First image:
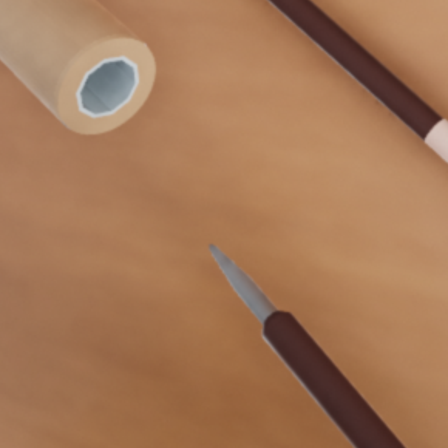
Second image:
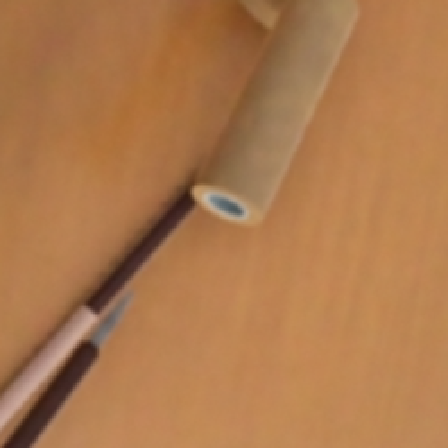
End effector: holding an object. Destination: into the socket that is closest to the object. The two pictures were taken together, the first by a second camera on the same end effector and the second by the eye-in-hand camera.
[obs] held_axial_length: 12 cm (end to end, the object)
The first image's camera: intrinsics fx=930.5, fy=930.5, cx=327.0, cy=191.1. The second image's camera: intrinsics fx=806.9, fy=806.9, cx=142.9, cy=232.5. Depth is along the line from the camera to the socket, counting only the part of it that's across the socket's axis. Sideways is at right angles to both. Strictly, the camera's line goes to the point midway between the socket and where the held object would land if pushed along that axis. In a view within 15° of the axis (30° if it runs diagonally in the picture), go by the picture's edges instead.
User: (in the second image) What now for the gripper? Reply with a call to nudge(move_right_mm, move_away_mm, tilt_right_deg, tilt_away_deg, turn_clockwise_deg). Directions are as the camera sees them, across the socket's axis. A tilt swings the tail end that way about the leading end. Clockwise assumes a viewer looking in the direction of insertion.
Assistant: nudge(7.5, 2.2, 10, 1, 0)
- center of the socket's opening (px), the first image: (108, 87)
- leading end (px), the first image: (209, 244)
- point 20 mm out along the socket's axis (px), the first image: (213, 187)
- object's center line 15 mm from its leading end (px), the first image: (295, 346)
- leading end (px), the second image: (133, 289)
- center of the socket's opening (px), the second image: (226, 205)
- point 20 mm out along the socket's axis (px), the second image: (175, 309)
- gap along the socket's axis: 20.6 mm
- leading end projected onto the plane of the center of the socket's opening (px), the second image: (187, 182)
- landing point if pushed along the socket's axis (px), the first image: (106, 140)
